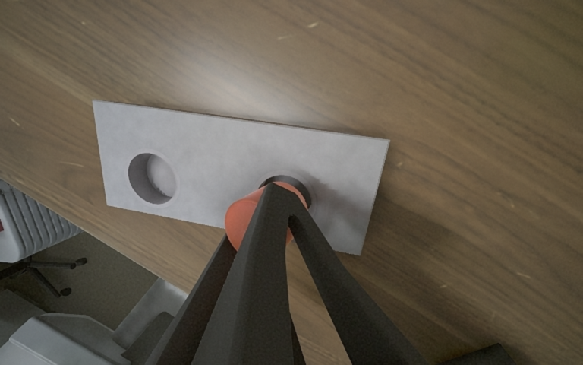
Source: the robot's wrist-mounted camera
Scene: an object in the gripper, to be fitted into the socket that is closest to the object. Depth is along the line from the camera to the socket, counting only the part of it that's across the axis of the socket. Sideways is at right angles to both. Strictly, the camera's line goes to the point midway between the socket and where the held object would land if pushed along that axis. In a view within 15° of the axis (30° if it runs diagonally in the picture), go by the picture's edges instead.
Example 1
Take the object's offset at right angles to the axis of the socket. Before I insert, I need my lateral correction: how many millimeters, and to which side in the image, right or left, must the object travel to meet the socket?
0.9 mm, left
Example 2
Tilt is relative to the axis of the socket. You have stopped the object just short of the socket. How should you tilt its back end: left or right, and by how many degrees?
Right, 15°
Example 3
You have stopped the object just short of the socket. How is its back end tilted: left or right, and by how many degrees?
Left, 15°
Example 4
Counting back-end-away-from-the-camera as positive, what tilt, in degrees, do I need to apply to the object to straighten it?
-9 degrees
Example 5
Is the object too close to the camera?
Yes.
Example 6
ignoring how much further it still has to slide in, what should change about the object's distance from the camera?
make it farther
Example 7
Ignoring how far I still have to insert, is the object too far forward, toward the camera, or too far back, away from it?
It's too far forward.
